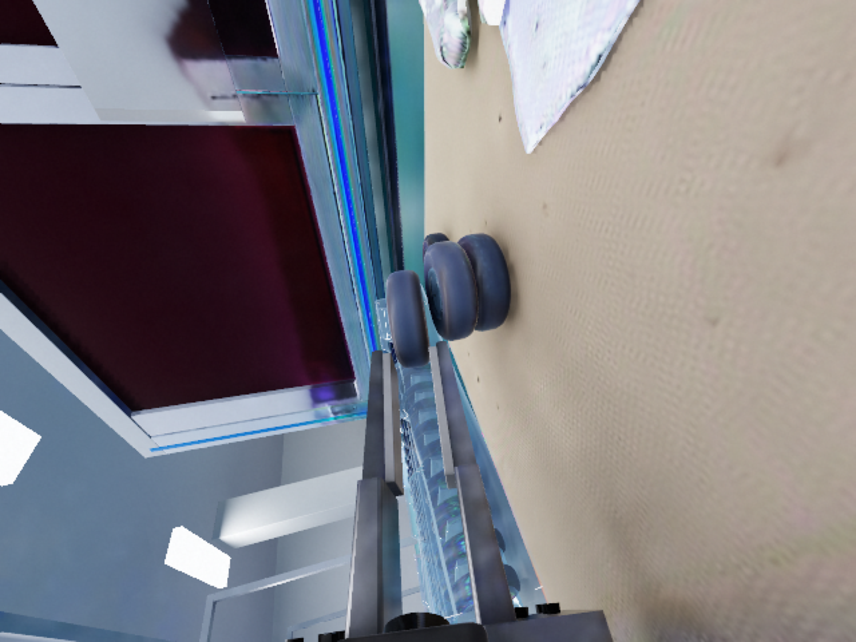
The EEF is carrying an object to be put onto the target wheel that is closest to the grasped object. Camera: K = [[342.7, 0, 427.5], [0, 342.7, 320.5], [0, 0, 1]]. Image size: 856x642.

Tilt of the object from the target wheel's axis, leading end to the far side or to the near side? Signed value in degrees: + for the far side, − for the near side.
-10
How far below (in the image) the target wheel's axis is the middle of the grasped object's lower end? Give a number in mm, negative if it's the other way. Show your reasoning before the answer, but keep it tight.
Leading end at (425, 316), target wheel at (432, 294)
Gap along the axis ≈ 4.4 mm
Pushed straight on, it lands at (434, 315)
Its miss has a component of 21.3 px toward the bottom of the picture
Scale that way ≈ 2.24 px/mm
Offset = 21.3 / 2.24 = 9.5 mm
=> 9.5
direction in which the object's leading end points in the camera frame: [0.99, -0.15, -0.01]
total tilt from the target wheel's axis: 11 degrees
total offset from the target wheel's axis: 10.1 mm
